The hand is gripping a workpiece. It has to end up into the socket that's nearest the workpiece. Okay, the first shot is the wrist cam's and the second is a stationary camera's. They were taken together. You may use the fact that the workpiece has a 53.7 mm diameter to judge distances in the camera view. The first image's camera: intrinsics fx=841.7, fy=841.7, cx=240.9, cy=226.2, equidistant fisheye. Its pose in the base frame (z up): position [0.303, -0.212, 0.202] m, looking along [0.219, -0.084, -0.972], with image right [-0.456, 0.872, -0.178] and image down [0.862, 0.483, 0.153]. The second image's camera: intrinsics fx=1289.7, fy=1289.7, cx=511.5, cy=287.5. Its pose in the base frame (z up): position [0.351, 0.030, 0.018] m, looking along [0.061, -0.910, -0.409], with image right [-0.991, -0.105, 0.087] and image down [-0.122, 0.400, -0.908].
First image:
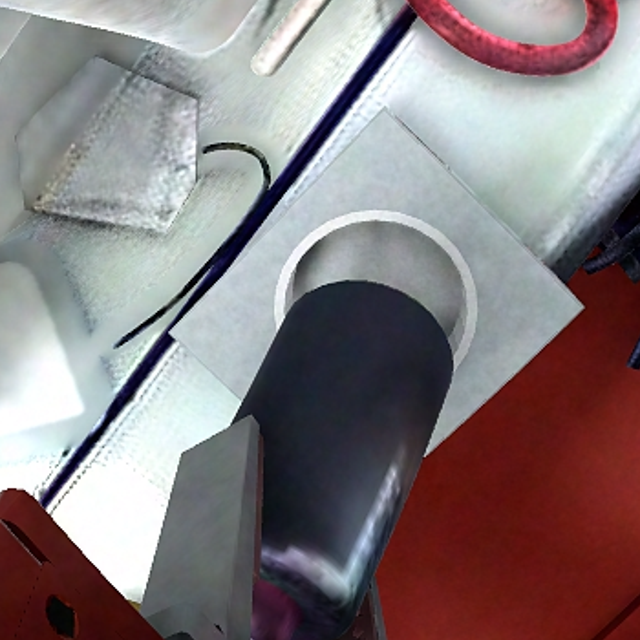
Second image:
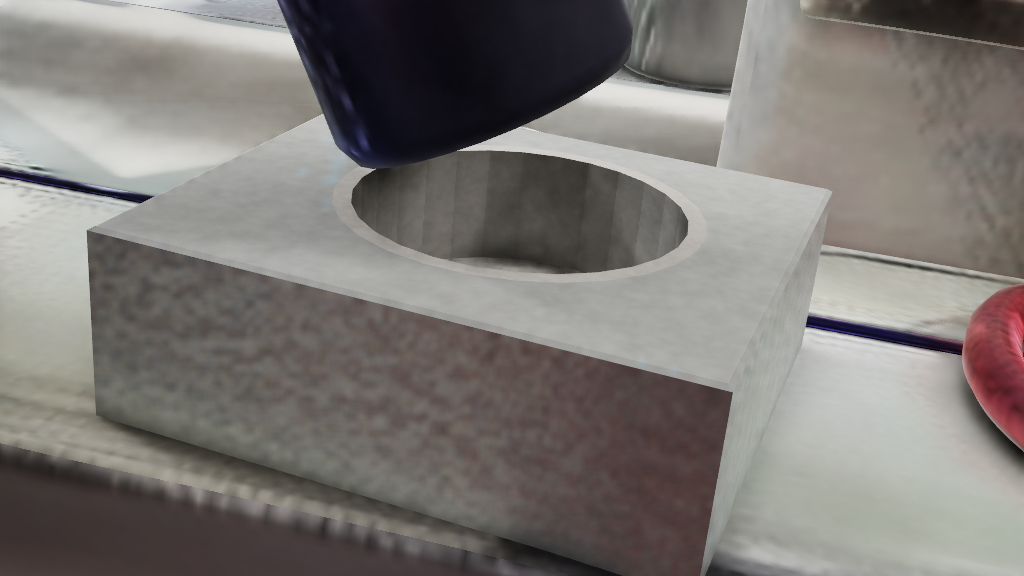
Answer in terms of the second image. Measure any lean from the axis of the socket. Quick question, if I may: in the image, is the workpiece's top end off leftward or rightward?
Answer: It is off 26° leftward.

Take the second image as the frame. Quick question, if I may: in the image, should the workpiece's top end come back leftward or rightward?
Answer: It should come back 26° rightward.

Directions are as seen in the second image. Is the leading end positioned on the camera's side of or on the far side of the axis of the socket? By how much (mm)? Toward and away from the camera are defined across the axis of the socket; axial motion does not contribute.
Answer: camera's side, 1 mm

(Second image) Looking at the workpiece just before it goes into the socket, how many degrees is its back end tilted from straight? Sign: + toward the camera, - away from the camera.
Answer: -3°
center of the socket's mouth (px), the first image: [375, 311]
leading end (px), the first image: [369, 347]
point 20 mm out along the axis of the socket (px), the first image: [374, 328]
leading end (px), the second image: [491, 103]
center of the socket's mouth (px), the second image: [520, 205]
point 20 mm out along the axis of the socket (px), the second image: [530, 95]
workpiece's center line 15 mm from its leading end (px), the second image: [458, 20]
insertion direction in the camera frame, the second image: [-0.09, 0.91, 0.41]
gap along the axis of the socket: 18 mm
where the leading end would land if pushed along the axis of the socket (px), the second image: [483, 204]
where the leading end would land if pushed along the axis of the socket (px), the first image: [370, 330]
